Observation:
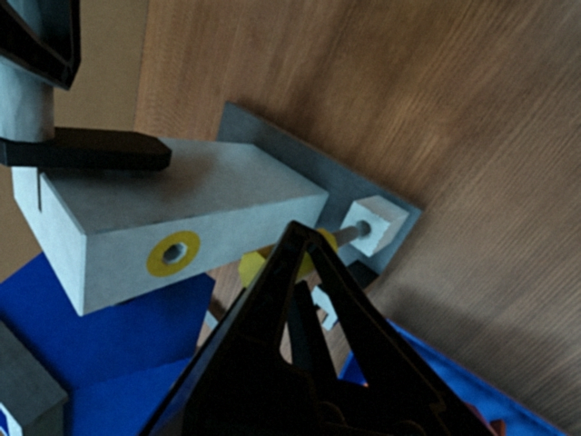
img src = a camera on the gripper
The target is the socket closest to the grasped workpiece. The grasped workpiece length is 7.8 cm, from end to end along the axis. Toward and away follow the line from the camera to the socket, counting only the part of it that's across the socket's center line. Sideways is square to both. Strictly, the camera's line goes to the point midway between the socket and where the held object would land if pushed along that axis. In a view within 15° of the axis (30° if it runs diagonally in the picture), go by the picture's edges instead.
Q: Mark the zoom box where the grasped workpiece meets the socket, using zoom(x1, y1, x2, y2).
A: zoom(330, 170, 430, 270)
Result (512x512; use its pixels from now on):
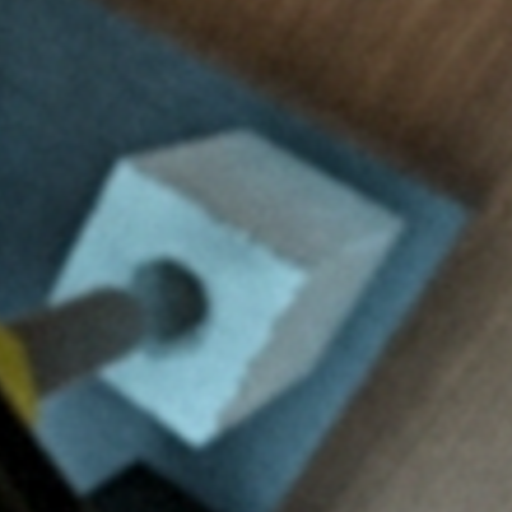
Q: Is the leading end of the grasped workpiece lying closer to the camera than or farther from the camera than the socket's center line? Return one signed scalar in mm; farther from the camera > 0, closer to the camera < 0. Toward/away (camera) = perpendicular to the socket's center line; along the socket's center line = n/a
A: -1.7
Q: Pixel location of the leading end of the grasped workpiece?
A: [130, 313]
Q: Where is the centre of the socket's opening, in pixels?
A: [160, 303]
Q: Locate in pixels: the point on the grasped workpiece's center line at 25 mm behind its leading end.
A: [16, 364]
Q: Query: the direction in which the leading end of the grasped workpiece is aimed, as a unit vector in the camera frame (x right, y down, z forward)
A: [0.61, -0.15, 0.78]
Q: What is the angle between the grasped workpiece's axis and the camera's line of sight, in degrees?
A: 27°
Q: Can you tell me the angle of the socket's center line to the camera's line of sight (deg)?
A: 26°
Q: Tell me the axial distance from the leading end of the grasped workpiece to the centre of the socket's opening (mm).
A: 11.1 mm
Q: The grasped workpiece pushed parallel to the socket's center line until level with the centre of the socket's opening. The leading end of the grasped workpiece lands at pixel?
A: [171, 295]
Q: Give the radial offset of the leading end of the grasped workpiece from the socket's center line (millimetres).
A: 1.7 mm
